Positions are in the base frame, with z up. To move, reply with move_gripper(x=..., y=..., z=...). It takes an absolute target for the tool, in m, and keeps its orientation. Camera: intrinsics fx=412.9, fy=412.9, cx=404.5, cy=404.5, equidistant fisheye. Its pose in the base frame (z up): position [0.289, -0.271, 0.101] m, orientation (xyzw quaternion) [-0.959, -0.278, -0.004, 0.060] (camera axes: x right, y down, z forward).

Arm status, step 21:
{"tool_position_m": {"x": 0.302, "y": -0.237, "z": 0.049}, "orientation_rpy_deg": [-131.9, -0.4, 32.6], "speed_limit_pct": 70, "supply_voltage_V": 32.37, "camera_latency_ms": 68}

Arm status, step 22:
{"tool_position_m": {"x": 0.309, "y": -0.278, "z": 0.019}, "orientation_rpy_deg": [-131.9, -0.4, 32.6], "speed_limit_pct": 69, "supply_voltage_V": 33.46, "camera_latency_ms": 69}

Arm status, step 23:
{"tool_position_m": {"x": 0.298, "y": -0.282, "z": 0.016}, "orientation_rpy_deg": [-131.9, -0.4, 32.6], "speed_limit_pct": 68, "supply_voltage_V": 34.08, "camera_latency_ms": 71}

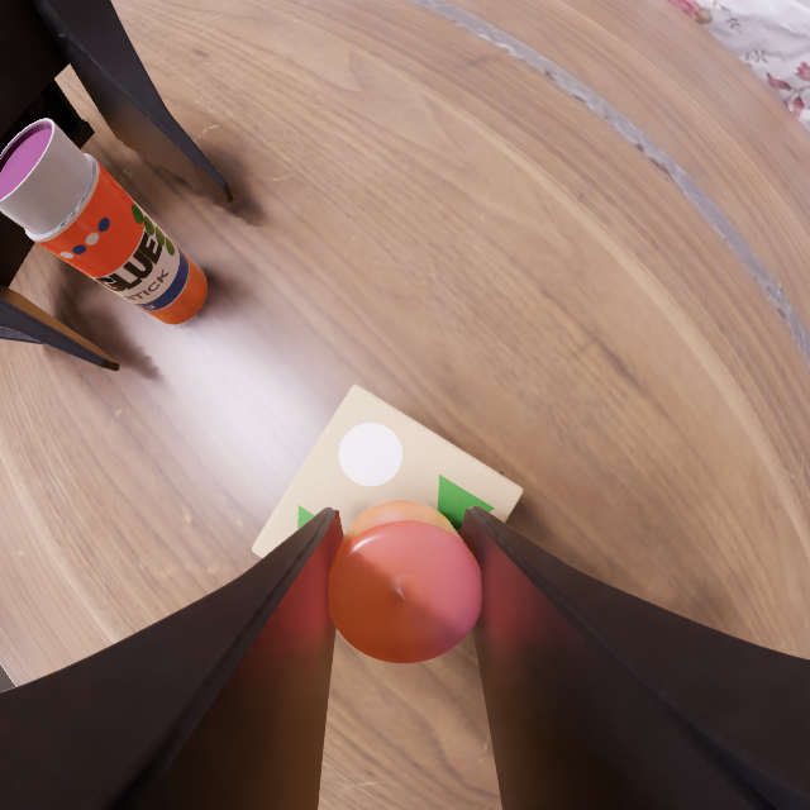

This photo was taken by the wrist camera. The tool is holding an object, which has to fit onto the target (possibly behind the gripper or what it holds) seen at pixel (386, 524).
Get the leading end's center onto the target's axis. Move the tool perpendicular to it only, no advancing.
move_gripper(x=0.292, y=-0.278, z=0.016)

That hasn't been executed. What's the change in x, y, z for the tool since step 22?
{"x": -0.011, "y": -0.004, "z": -0.003}
